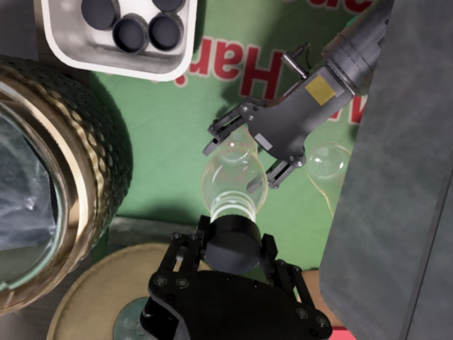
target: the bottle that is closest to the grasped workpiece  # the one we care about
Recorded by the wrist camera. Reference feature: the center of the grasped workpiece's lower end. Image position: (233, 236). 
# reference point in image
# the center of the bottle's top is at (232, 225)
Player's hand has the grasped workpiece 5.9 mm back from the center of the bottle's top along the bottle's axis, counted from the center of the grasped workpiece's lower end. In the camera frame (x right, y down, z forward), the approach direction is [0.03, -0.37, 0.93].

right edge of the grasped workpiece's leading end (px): (261, 237)
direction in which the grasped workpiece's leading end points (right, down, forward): [0.06, -0.45, 0.89]
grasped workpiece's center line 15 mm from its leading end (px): (232, 251)
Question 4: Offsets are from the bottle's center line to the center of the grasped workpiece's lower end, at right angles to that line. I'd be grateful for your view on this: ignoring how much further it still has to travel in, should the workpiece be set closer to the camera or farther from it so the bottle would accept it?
closer
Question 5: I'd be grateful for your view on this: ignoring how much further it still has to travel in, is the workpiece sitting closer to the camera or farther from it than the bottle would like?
farther
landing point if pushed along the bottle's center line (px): (233, 231)
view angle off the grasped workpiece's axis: 41°
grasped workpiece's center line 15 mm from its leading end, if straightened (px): (233, 249)
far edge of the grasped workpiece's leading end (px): (233, 257)
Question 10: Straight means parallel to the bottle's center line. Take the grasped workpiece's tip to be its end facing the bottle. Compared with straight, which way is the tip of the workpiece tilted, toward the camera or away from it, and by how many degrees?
Toward the camera, 5°
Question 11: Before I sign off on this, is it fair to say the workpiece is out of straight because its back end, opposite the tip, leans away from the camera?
Yes
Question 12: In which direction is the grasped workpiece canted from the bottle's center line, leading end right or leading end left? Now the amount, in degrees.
right, 1°
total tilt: 5°
